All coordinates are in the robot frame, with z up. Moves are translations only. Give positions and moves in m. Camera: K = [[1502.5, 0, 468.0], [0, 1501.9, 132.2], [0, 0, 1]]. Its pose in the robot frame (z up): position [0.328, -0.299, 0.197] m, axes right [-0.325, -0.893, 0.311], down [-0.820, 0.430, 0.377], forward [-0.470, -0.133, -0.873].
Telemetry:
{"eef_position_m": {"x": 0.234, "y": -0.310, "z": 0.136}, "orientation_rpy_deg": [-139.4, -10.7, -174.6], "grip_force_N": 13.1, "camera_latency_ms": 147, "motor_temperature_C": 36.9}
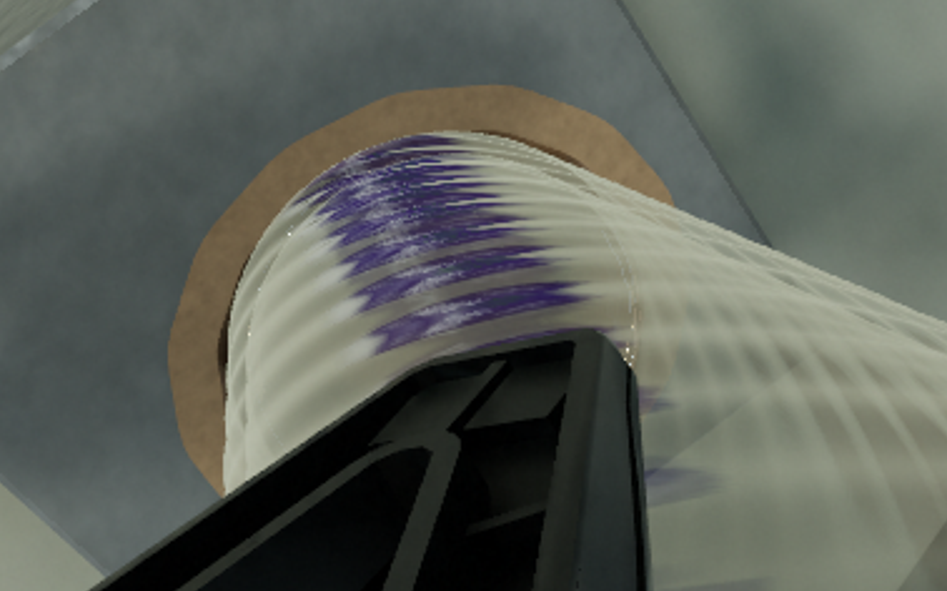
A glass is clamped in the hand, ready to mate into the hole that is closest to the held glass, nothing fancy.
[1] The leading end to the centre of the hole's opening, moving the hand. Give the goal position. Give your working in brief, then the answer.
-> Now at {"x": 0.234, "y": -0.310, "z": 0.136}
Move by {"x": -0.004, "y": -0.001, "z": -0.006}
x: 0.234 - 0.004 = 0.230
y: -0.310 - 0.001 = -0.311
z: 0.136 - 0.006 = 0.130
Answer: {"x": 0.230, "y": -0.311, "z": 0.130}
